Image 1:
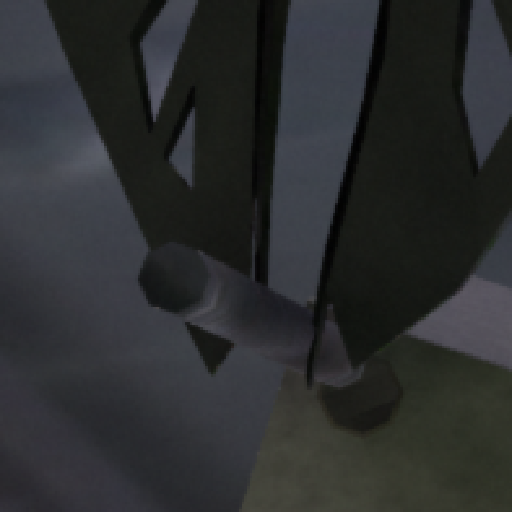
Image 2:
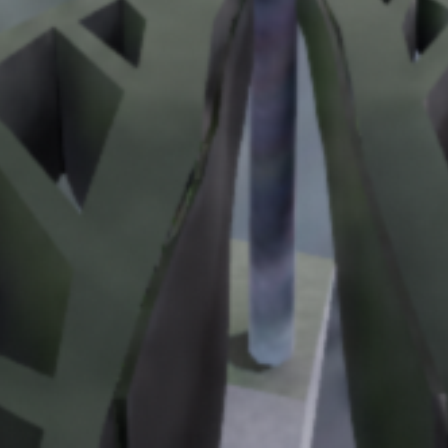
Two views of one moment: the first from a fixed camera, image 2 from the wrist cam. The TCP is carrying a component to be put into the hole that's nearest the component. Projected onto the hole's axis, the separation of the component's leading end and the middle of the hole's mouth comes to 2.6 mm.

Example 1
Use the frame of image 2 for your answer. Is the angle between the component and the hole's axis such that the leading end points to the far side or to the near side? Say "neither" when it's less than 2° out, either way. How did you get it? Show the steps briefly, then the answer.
If it were straight, the component would be seen about 55° from end-on
It's seen about 46° from end-on
Its tail end leans 55 - 46 = 9° to the near side, so its leading end points to the far side
So: Far side
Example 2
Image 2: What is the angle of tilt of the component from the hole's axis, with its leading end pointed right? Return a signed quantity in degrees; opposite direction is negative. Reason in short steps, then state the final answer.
Leading end at (271, 347)
30 mm back along its center line: (274, 91)
If it were straight, that would be at (308, 69)
The difference has a component of 30.6 px left
At about 10.25 px/mm, that's 30.6 / 10.25 = 3.0 mm
Its tail end leans asin(3.0 / 30) = 6° that way, so its leading end points right
So: +6
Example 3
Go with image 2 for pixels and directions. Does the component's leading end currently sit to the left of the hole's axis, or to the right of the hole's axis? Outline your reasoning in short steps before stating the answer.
Leading end at (271, 347), hole at (253, 351)
Gap along the axis ≈ 2.6 mm
Pushed straight in, it lands at (268, 371)
Its miss has a component of 18.0 px right
Scale that way ≈ 9.66 px/mm
Offset = 18.0 / 9.66 = 1.9 mm
So: Right
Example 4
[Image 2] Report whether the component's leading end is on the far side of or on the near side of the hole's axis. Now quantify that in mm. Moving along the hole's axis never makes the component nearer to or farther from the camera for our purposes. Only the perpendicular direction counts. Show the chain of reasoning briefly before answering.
Image 2: leading end at (271, 347), hole at (253, 351)
Image 1: leading end at (337, 358), hole at (360, 393)
Let g be the gap along the axis, d the offset away from image 2's camera, and s the offset to the right in image 2
s ≈ 1.9 mm
In image 2 it looks 0.6 mm out along the axis: 0.82 g + 0.57 d = 0.6
In image 1 it looks -3.3 mm across the axis (down is positive): 0.82 d - 0.57 s = -3.3
Solving: g = 2.6 mm, d = -2.7 mm
So: 2.7 mm to the near side
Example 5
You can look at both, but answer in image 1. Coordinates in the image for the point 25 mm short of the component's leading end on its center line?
(306, 343)
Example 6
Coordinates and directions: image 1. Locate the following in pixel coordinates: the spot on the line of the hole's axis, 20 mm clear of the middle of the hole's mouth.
(301, 416)
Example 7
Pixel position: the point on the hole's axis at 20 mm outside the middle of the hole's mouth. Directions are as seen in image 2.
(276, 172)
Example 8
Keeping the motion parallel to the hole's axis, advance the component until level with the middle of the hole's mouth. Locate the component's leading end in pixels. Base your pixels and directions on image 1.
(345, 355)
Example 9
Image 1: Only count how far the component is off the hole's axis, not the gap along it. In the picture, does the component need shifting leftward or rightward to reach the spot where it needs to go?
It needs shifting rightward.
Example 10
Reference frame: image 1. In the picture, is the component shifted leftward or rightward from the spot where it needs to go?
It's shifted leftward.
